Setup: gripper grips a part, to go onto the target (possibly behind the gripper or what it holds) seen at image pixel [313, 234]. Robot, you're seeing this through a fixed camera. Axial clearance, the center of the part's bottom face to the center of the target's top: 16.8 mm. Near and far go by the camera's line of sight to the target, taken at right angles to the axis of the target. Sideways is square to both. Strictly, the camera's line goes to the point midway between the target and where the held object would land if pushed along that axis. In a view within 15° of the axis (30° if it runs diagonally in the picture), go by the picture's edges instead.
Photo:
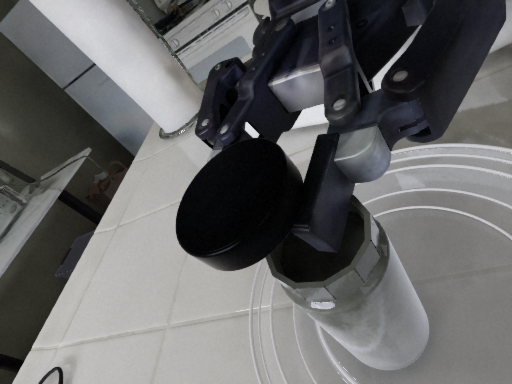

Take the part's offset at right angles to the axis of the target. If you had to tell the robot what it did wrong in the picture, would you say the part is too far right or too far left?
I'd say it's too far left.

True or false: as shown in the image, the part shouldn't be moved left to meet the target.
True

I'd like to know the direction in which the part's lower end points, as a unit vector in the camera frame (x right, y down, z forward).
[0.57, 0.54, 0.62]

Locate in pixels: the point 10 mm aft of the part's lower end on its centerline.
[228, 193]

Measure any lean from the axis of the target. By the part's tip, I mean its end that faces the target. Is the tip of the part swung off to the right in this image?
Yes.

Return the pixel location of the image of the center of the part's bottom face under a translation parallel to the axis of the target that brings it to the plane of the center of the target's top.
[270, 234]

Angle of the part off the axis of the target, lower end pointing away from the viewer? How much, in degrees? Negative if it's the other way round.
2

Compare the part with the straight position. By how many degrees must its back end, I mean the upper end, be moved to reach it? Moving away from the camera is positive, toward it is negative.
+2°

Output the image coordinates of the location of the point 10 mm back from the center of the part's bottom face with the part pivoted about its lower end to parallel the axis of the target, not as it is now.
[229, 191]

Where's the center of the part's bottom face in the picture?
[246, 209]

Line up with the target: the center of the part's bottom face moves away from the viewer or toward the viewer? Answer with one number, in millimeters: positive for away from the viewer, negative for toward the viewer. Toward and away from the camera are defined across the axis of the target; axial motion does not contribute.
-14

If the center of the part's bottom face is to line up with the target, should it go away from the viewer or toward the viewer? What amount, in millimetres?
14 mm toward

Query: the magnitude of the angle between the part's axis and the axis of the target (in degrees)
5
